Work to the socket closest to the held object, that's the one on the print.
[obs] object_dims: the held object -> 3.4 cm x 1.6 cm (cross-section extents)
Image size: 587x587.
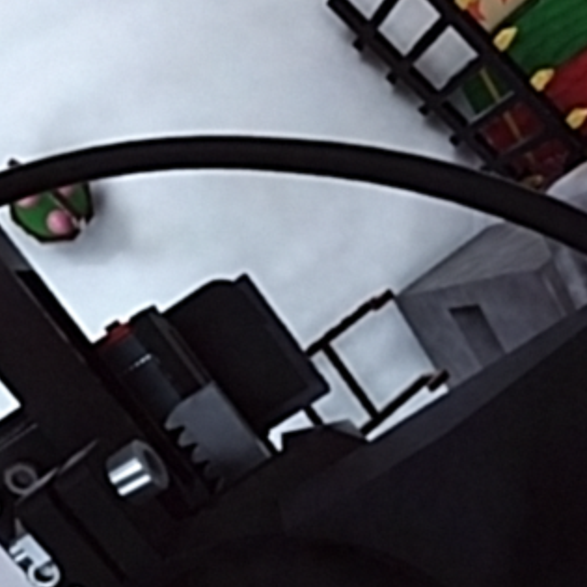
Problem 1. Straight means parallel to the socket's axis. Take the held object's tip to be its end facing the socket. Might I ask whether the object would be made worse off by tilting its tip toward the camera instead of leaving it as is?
No
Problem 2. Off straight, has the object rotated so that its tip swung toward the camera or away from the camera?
Away from the camera
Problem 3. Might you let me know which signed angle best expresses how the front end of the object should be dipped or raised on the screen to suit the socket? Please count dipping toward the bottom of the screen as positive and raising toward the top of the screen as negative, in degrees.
+2°
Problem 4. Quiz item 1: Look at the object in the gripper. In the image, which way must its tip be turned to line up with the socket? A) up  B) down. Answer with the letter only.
B
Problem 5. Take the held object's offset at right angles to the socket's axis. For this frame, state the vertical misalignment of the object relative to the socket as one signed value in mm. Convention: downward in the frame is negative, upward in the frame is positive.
+20.0 mm
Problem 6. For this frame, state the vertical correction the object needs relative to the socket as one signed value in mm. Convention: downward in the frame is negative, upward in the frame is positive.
-20.0 mm
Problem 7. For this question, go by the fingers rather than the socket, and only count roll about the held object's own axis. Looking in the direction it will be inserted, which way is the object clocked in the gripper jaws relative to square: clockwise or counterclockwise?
Counterclockwise
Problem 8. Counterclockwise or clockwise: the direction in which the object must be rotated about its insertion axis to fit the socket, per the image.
clockwise
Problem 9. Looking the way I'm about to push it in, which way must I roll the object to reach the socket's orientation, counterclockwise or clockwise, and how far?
Clockwise, 5°.
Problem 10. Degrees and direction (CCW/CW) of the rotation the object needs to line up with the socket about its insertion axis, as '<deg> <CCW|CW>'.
5 CW
